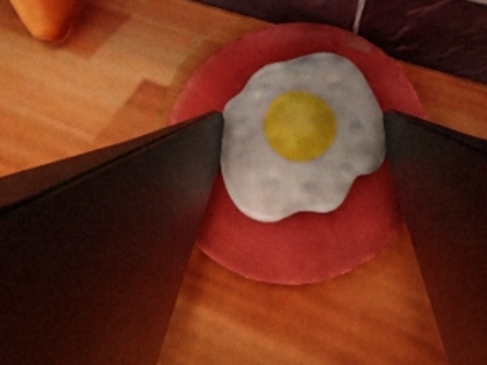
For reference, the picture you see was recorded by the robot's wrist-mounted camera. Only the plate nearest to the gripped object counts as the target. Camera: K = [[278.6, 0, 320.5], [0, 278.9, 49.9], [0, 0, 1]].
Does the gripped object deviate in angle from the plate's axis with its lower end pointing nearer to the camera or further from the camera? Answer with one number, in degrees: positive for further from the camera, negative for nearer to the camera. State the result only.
+9
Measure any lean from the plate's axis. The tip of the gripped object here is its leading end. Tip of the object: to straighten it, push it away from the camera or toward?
Toward
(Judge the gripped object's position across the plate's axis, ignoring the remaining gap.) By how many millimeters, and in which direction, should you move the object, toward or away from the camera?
4.0 mm away from the camera
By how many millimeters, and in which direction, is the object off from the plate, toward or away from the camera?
4.0 mm toward the camera
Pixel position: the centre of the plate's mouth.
(302, 121)
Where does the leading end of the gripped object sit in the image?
(301, 128)
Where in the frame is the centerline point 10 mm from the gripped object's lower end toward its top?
(301, 122)
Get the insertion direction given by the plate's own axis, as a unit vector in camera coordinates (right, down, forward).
[-0.04, 0.56, 0.83]
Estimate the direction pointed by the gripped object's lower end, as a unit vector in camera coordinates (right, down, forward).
[-0.05, 0.43, 0.90]
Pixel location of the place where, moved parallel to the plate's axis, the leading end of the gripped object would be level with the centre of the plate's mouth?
(302, 132)
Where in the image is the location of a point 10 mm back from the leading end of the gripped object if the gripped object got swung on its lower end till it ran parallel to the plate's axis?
(301, 117)
